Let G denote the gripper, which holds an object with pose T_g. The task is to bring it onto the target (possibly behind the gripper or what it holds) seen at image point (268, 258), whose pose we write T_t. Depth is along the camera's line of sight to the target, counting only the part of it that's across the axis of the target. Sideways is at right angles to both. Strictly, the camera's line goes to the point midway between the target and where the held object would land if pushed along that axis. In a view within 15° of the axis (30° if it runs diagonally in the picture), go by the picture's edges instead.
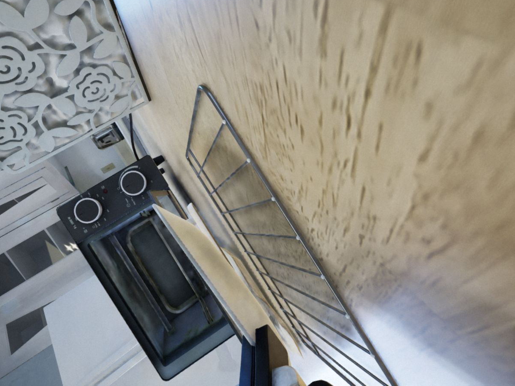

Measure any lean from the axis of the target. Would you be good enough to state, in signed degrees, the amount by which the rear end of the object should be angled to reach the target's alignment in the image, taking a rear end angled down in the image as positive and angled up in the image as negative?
-3.5°

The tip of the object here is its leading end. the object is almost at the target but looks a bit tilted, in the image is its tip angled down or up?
its tip is angled up.

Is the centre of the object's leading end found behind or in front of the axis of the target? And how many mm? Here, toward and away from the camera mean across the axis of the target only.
Unclear from this view: somewhere between 23.0 mm in front and 5.0 mm in front. I'd look again from closer, or from another side.
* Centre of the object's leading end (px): (238, 282)
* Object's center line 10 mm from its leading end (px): (227, 291)
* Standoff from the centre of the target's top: 31.5 mm
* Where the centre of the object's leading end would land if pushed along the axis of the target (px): (271, 258)
